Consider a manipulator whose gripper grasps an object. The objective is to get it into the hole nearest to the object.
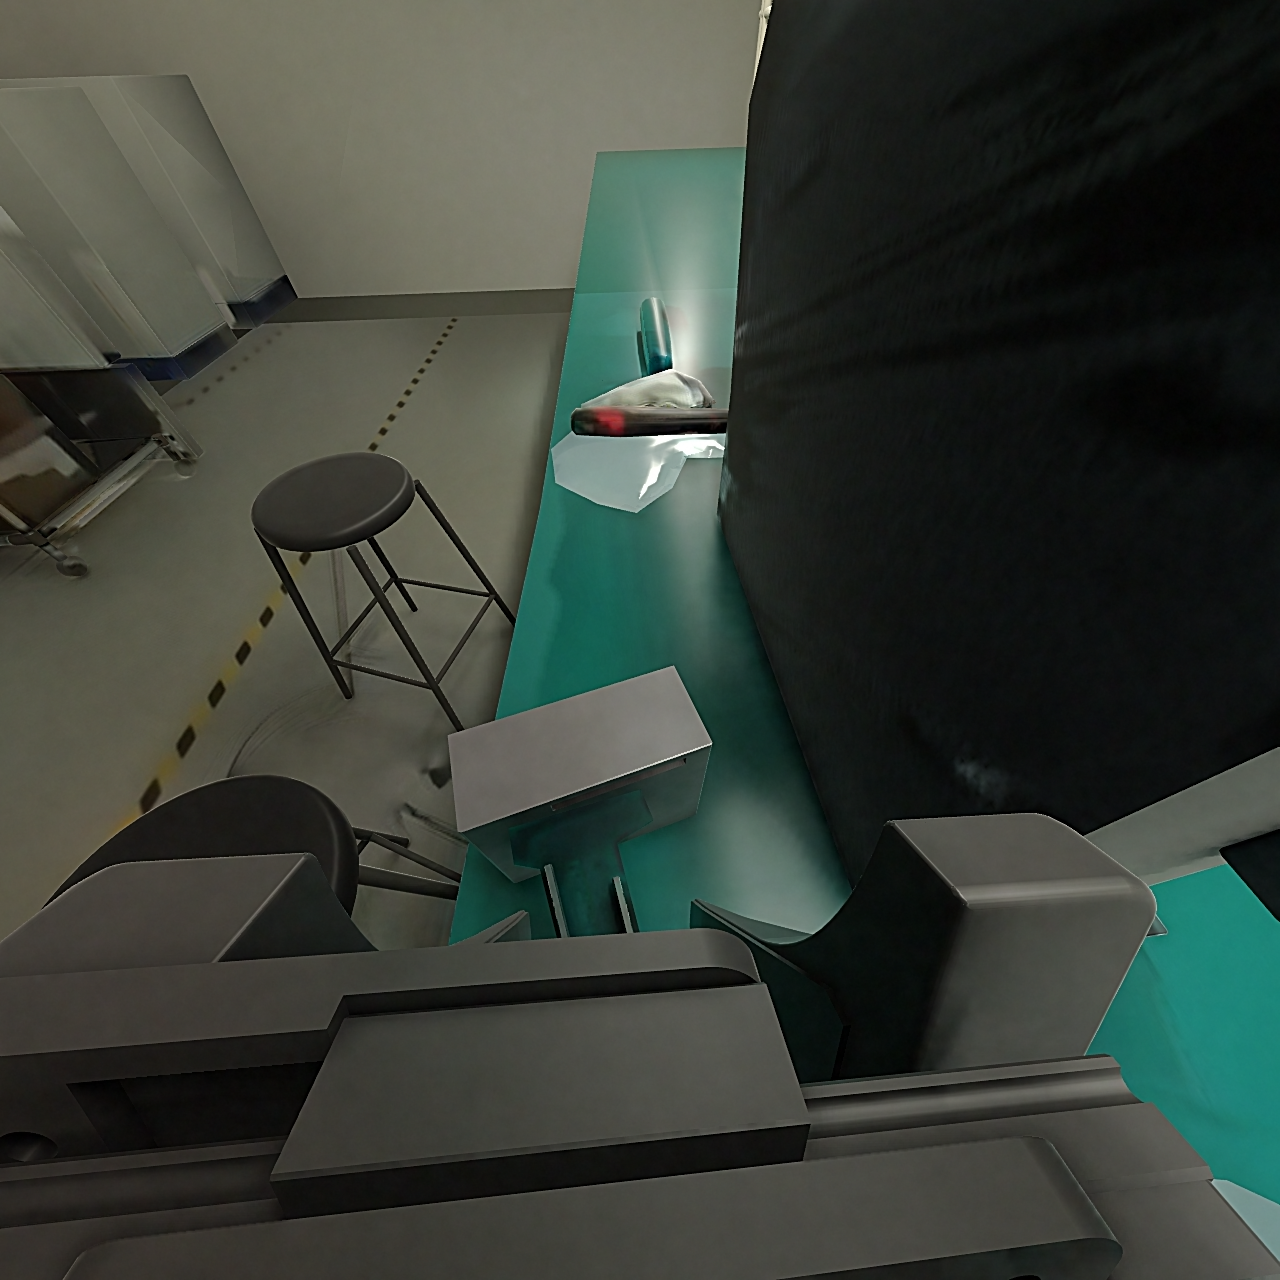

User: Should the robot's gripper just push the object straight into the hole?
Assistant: No. Swing the object's back end 5° towards the camera, pivoting on its leading end. Turn it 3° counterclockwise, as seen from its back end. Shift the object 17.5 mm right and 2.6 mm away from the camera. Then slide it straight in.
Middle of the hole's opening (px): [620, 784]
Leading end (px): [576, 807]
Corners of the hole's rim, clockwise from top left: [550, 805], [686, 757], [685, 764], [553, 811]
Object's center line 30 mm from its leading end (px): [599, 899]
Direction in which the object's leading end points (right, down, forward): [-0.32, -0.79, 0.52]
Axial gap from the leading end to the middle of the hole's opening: 3.4 mm
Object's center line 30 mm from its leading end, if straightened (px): [600, 897]
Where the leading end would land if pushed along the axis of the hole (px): [573, 798]
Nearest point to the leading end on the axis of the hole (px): [623, 792]
